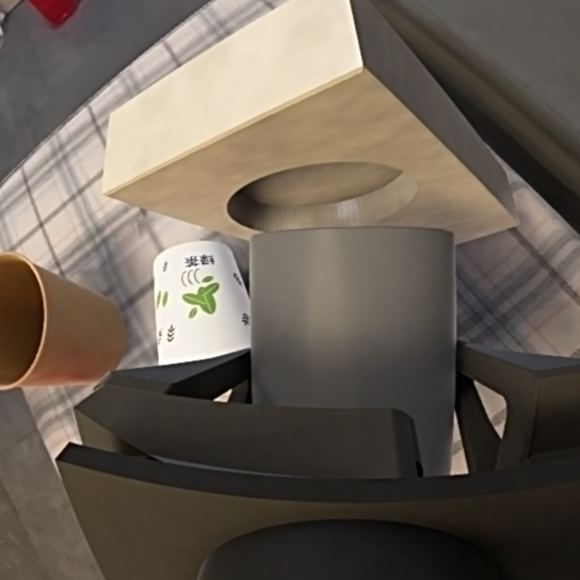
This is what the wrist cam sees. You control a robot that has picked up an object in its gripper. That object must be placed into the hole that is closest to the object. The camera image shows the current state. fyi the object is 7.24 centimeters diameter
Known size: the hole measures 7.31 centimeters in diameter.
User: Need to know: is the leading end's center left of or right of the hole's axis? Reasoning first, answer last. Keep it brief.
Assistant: Leading end at (352, 238), hole at (322, 204)
Gap along the axis ≈ 17.0 mm
Pushed straight in, it lands at (345, 194)
Its miss has a component of 24.3 px right
Scale that way ≈ 2.66 px/mm
Offset = 24.3 / 2.66 = 9.1 mm
So: right

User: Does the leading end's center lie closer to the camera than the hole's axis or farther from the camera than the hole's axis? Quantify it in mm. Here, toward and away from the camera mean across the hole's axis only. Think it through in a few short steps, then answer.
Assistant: Leading end at (352, 238), hole at (322, 204)
Gap along the axis ≈ 17.0 mm
Pushed straight in, it lands at (345, 194)
Its miss has a component of 6.8 px closer to the camera
Scale that way ≈ 0.96 px/mm
Offset = 6.8 / 0.96 = 7.1 mm
So: closer, 7.1 mm

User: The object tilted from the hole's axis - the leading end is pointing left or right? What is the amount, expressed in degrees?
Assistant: right, 7°

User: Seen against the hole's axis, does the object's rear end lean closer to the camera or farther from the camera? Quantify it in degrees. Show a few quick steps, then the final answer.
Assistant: If it were straight, the object would be seen about 74° from end-on
It's seen about 85° from end-on
Its rear end leans 85 - 74 = 11° farther from the camera, so its leading end points closer to the camera
So: farther, 11°
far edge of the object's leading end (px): (352, 246)
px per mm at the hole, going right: 2.6
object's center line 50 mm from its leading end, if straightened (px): (371, 378)
